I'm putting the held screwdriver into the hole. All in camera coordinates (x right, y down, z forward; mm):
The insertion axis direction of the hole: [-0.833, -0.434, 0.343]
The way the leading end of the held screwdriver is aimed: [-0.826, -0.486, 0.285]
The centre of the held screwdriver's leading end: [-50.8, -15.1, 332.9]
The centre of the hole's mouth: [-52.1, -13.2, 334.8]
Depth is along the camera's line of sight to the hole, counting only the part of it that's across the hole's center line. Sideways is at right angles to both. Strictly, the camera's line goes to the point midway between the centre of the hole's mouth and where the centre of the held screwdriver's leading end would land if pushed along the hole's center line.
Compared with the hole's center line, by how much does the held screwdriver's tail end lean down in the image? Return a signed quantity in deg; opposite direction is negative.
+3
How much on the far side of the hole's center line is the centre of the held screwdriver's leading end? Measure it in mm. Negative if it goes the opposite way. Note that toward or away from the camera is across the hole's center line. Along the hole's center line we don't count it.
-2
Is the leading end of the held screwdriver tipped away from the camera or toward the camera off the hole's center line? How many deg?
4° toward
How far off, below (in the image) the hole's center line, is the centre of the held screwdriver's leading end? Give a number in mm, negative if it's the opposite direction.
-2
